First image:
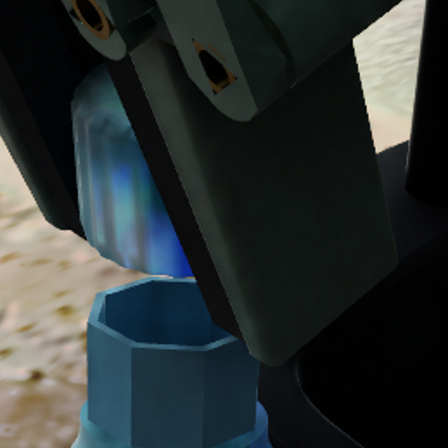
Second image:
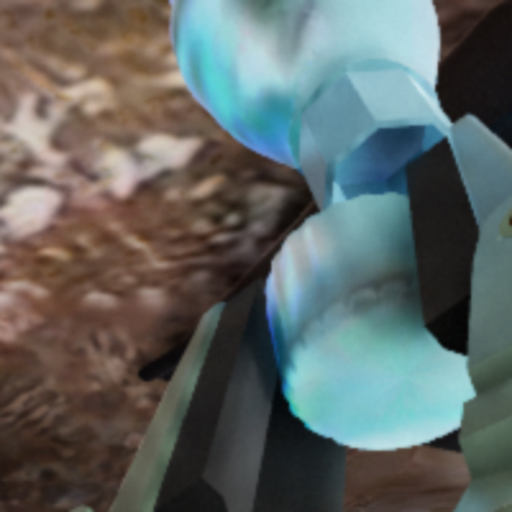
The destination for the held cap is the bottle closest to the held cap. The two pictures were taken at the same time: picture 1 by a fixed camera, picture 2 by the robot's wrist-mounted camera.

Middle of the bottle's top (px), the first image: [176, 311]
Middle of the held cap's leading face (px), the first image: [199, 219]
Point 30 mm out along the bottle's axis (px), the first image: [180, 113]
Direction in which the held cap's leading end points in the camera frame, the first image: [0.06, 0.84, 0.54]
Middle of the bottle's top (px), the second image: [397, 183]
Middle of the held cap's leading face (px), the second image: [373, 283]
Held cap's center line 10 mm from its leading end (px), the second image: [387, 328]
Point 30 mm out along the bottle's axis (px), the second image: [469, 308]
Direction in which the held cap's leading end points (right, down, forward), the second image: [-0.23, -0.59, 0.77]
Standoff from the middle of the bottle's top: 18.5 mm
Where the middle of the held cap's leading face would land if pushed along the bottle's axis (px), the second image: [338, 208]
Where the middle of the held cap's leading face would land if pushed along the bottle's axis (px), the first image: [195, 342]

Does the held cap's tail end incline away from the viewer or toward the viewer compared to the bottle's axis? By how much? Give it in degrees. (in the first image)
7 degrees toward

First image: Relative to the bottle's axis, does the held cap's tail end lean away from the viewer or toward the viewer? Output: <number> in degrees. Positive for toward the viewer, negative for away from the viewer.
+7

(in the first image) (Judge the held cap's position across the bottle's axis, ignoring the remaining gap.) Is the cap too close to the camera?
Yes.

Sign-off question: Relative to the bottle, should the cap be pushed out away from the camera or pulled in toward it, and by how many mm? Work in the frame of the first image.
Out away from the camera, 10.1 mm
